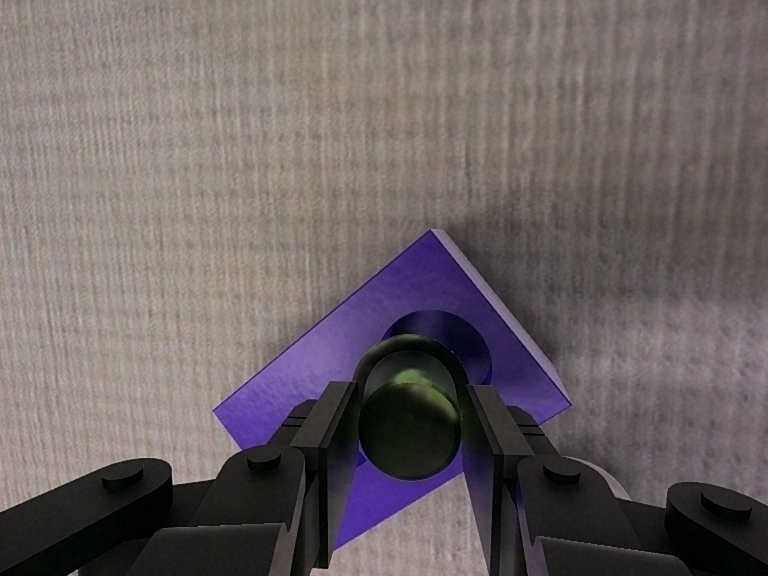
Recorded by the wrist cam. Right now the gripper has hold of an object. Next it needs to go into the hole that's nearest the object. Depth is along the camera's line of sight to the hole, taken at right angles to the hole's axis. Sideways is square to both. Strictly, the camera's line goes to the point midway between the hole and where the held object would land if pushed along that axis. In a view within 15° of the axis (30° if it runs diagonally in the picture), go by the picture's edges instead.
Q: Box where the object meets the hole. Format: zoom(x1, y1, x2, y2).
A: zoom(290, 230, 560, 500)
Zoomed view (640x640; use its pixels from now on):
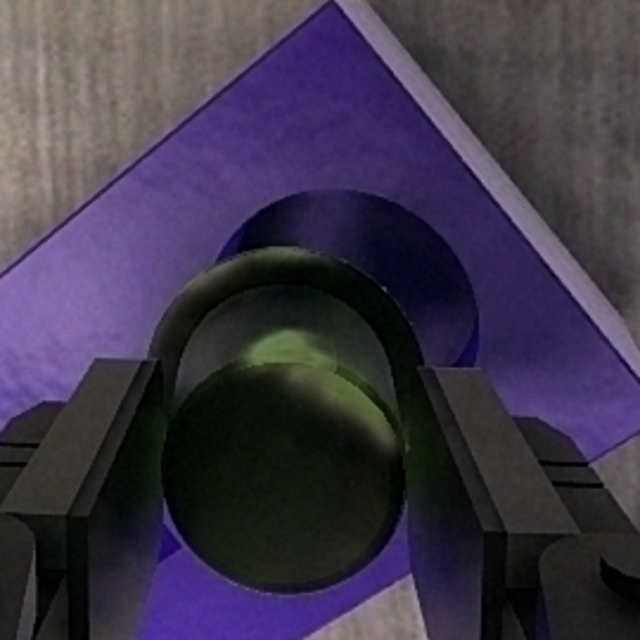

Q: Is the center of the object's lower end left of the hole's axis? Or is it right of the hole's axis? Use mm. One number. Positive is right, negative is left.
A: -2.9

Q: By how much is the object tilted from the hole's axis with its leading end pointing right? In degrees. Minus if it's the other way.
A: -8

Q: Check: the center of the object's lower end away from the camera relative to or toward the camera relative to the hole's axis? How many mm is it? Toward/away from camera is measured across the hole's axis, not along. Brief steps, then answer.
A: Leading end at (284, 384), hole at (337, 324)
Gap along the axis ≈ 13.1 mm
Pushed straight in, it lands at (301, 348)
Its miss has a component of 37.1 px away from the camera
Scale that way ≈ 7.02 px/mm
Offset = 37.1 / 7.02 = 5.3 mm
Answer: 5.3 mm away

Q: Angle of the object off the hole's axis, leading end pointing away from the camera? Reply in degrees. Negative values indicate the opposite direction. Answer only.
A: +7

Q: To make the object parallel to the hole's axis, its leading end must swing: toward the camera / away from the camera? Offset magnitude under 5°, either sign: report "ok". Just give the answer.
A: toward

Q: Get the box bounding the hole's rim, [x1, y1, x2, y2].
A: [204, 188, 479, 455]

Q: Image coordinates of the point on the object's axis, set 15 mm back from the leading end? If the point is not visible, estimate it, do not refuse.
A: (284, 429)

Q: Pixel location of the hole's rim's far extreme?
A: (283, 439)

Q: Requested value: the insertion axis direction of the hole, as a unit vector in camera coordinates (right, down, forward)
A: [0.24, -0.13, 0.96]

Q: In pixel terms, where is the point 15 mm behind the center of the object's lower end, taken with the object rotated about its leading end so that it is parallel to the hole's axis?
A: (258, 435)

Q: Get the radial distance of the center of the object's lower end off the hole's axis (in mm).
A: 6.0
